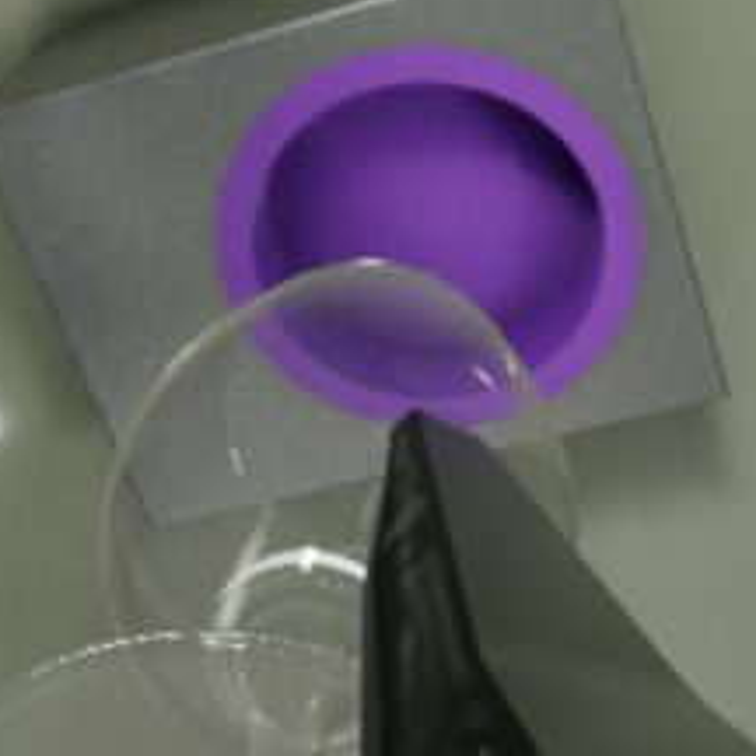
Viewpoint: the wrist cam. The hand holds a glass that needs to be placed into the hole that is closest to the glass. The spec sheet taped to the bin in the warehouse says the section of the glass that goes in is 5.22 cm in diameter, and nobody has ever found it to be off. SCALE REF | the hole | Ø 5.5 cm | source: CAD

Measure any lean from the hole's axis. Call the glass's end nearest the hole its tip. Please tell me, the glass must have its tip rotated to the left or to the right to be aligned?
To the left.

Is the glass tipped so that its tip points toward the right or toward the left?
Its tip points toward the right.

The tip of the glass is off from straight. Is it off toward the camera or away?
away

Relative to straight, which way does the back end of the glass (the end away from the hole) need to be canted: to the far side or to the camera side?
Far side

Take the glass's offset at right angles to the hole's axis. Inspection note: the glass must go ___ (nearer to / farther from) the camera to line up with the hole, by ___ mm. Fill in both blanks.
Nearer to, 23.8 mm

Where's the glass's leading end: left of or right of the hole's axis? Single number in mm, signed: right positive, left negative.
-5.7

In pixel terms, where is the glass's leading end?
(370, 406)

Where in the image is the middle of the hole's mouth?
(426, 247)

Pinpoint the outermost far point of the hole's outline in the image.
(407, 397)

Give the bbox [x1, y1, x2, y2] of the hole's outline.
[251, 81, 605, 399]

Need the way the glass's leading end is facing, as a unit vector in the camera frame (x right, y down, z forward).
[0.08, -0.11, 0.99]

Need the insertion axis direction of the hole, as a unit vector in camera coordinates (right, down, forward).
[0.08, -0.35, 0.93]

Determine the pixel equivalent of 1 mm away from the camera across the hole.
5.7

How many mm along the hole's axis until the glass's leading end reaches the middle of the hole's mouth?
9.4 mm

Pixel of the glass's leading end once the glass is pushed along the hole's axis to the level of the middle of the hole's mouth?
(375, 373)
